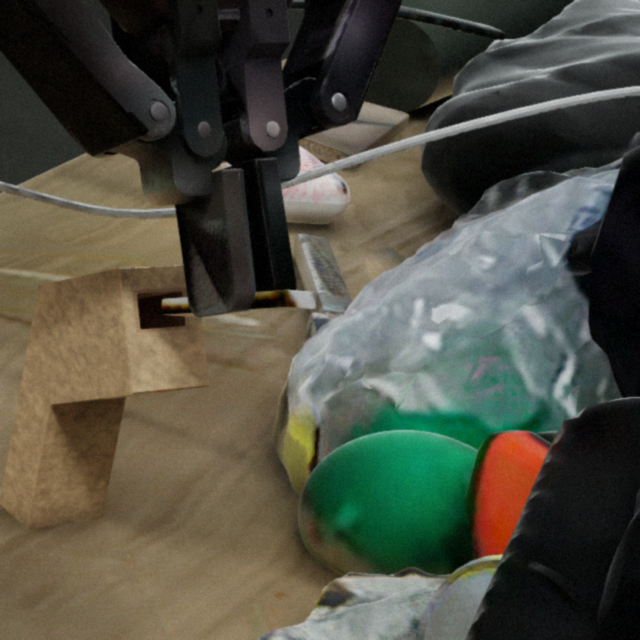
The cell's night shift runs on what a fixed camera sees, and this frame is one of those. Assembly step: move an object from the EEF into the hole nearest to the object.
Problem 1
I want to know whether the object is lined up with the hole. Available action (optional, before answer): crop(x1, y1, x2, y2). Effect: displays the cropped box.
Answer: crop(110, 260, 210, 360)
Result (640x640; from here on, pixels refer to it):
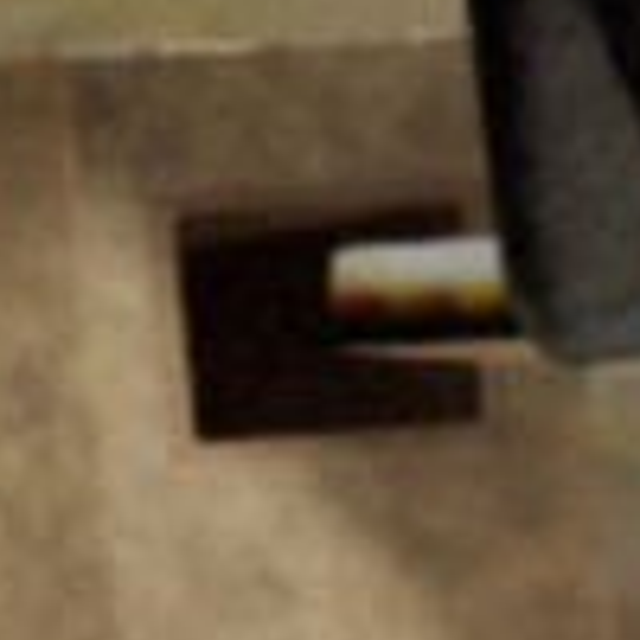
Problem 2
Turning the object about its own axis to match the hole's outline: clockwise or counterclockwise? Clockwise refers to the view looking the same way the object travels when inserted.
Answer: counterclockwise
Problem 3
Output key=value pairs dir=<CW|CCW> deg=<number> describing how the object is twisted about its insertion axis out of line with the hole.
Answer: dir=CW deg=6
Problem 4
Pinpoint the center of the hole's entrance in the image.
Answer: x=329, y=318
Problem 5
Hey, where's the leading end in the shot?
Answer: x=409, y=305
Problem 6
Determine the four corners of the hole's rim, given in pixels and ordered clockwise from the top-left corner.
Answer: x=170, y=213, x=460, y=195, x=484, y=422, x=195, y=444
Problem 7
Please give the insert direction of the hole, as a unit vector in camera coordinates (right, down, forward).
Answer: [-0.63, 0.10, 0.77]
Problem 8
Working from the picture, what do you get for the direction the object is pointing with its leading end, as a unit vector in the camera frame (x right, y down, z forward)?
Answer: [-0.62, 0.03, 0.78]
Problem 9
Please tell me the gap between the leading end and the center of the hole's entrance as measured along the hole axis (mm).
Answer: 6 mm
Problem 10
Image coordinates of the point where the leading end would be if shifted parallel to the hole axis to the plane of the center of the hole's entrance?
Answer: x=331, y=319
